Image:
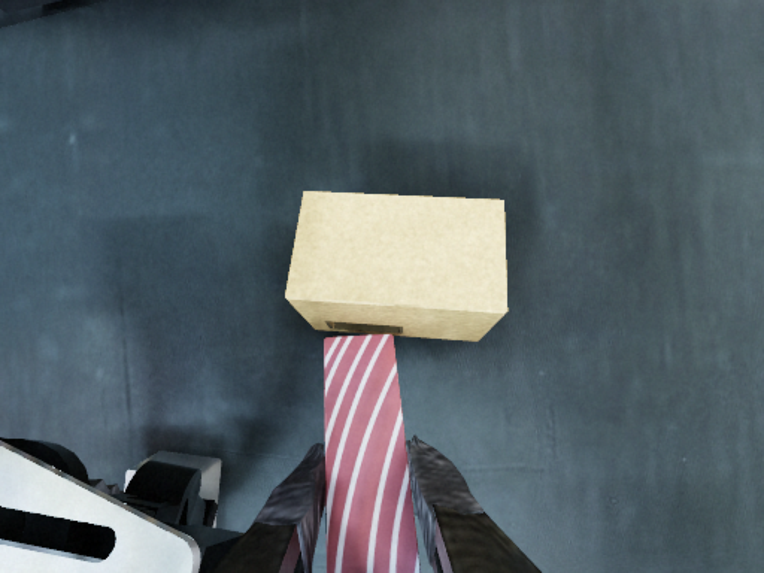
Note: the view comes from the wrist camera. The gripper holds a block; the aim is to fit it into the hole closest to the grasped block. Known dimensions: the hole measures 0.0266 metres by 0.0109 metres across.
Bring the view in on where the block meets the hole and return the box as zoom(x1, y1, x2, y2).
zoom(200, 223, 550, 573)
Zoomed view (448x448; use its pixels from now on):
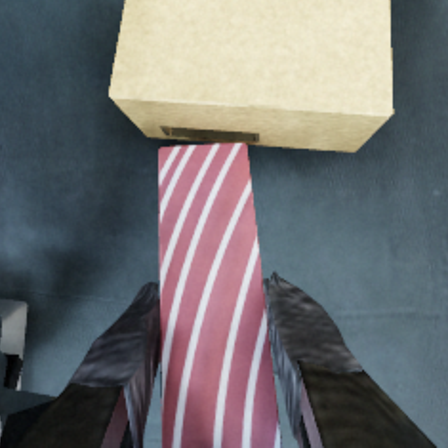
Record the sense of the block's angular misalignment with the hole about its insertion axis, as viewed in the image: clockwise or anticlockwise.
clockwise
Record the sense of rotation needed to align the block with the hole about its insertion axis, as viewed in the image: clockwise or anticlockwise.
anticlockwise
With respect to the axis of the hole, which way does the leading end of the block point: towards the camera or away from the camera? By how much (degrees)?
Away, 17°
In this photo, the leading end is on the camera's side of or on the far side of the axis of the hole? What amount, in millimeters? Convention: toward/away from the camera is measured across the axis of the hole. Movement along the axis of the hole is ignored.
Hard to tell from this view: probably between 6.0 mm to the camera's side and 6.0 mm to the far side. A closer look or another angle would help.
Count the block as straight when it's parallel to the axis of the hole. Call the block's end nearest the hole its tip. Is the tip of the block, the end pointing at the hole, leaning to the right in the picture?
No
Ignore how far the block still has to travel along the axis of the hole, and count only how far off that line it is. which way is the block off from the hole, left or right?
left
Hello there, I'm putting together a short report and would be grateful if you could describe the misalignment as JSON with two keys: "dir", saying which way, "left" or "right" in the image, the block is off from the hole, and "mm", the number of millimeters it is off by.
{"dir": "left", "mm": 1.8}
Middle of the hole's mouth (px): (210, 134)
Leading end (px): (202, 150)
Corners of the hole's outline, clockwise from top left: (164, 126), (254, 133), (254, 141), (170, 135)
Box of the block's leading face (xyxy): [158, 140, 246, 160]
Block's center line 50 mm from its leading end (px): (215, 342)
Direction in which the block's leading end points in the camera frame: [-0.09, -0.81, 0.57]
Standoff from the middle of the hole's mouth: 5.6 mm
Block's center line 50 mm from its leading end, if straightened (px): (182, 341)
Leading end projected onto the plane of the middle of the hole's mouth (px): (204, 132)
